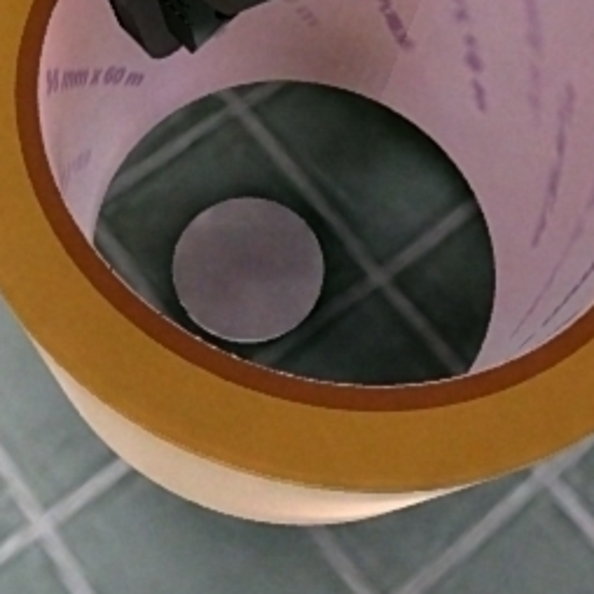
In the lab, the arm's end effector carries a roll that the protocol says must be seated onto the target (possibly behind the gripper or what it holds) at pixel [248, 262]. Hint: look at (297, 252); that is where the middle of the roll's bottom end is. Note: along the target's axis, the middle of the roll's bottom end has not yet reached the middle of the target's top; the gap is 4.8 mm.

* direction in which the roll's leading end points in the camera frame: [-0.09, 0.36, 0.93]
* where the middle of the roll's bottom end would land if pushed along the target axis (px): (296, 261)

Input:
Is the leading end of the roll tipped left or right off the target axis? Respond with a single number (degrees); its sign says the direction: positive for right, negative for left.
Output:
-4

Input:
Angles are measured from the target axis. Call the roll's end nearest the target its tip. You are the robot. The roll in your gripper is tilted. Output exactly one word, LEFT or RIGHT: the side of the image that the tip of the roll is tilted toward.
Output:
LEFT

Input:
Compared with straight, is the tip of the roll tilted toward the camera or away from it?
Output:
The tip is tilted 2° toward the camera.

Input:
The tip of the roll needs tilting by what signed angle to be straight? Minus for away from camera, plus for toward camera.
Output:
-2°

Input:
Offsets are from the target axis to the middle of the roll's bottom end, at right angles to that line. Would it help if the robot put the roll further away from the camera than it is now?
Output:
No
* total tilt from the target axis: 5°
